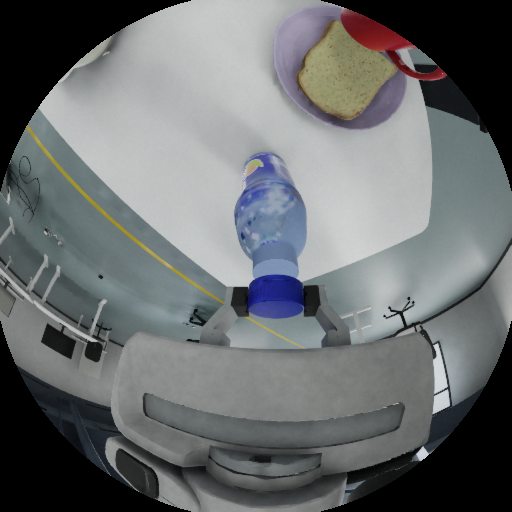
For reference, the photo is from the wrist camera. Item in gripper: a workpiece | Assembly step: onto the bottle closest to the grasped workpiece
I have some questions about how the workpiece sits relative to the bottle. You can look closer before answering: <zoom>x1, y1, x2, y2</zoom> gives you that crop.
<zoom>220, 240, 320, 340</zoom>
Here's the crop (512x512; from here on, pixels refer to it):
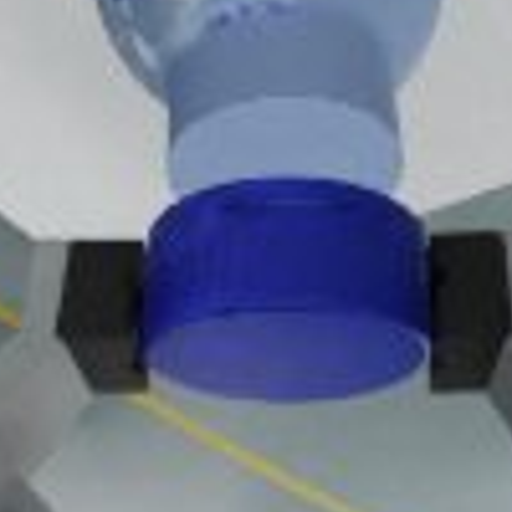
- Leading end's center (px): x=287, y=247
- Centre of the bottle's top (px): x=285, y=174
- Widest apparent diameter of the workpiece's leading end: 279 px
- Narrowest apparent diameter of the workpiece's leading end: 127 px
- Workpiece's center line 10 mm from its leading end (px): x=287, y=310
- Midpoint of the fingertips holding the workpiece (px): x=287, y=250
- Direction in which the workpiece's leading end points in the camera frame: [0.06, -0.80, 0.60]
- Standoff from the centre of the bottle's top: 8.1 mm
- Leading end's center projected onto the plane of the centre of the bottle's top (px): x=284, y=201

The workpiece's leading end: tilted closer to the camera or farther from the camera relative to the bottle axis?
Closer

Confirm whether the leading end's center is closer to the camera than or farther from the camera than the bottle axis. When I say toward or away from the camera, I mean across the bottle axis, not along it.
Farther
